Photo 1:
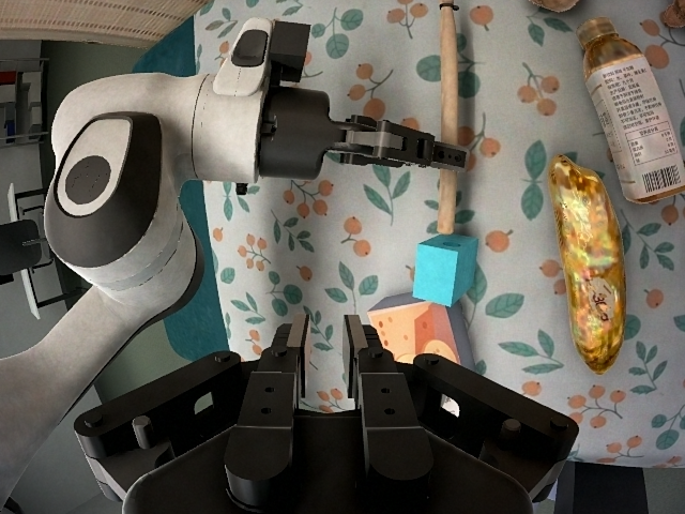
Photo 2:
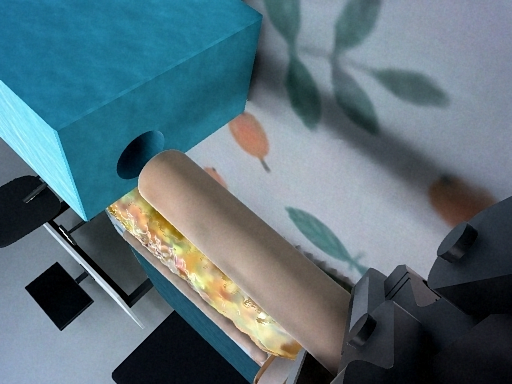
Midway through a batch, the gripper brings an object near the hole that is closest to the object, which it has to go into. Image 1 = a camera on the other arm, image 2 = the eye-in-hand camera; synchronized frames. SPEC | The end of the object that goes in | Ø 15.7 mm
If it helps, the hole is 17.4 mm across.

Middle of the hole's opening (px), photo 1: [451, 244]
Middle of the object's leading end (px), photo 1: [445, 234]
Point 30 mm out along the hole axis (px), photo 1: [454, 212]
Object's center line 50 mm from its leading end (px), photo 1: [448, 180]
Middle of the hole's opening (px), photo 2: [141, 155]
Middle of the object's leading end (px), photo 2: [153, 165]
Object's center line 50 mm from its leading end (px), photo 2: [297, 294]
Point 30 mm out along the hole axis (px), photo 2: [216, 221]
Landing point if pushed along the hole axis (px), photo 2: [131, 146]
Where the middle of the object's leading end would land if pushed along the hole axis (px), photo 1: [444, 243]
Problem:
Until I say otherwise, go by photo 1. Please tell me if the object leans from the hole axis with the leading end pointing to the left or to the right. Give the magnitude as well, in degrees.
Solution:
Right, 1 degree
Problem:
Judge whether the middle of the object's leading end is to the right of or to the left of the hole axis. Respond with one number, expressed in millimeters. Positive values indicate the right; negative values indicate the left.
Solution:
-7.3
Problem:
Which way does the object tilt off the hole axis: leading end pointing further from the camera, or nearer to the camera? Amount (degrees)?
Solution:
0 degrees
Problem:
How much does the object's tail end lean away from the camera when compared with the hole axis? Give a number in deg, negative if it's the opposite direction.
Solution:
0
